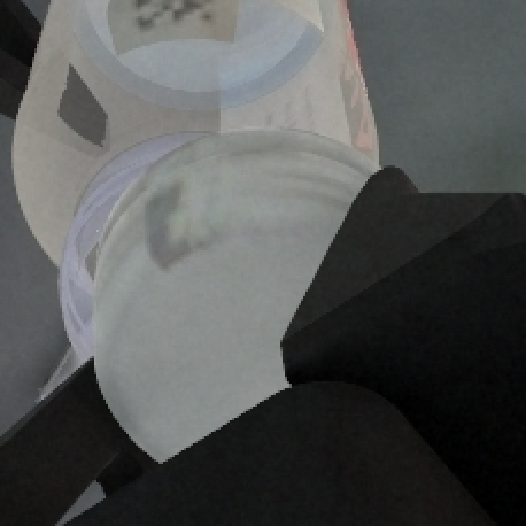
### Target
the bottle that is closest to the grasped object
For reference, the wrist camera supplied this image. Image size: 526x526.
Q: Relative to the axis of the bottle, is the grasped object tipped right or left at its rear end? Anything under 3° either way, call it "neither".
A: neither
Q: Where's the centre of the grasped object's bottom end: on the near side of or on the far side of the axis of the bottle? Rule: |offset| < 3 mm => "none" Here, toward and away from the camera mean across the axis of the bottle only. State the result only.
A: Near side
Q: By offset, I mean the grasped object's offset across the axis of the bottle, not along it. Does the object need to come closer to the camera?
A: No.
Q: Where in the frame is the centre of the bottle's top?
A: (194, 309)
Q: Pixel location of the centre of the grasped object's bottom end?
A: (262, 269)
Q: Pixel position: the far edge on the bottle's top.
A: (198, 418)
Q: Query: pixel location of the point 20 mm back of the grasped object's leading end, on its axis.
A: (267, 363)
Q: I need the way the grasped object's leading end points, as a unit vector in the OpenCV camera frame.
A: [-0.02, -0.41, 0.91]
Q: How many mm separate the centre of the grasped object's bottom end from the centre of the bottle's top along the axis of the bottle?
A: 4.0 mm
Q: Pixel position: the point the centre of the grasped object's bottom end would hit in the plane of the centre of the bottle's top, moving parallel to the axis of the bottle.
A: (261, 253)
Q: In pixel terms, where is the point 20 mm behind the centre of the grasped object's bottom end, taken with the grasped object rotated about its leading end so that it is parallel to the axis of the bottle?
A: (268, 362)
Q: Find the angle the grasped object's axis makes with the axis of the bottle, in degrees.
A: 0°
